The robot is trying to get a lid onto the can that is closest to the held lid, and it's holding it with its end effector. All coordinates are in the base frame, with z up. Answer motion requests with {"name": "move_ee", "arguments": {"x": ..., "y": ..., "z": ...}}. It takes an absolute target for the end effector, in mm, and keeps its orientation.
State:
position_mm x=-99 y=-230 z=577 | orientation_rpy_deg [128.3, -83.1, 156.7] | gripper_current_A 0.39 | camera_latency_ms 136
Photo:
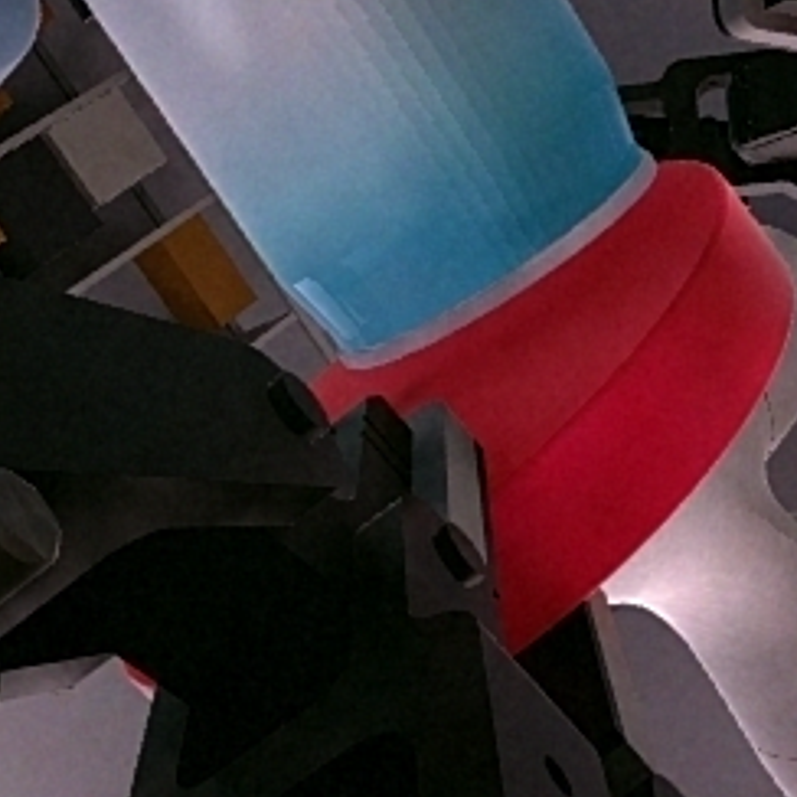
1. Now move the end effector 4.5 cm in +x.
{"name": "move_ee", "arguments": {"x": -54, "y": -230, "z": 577}}
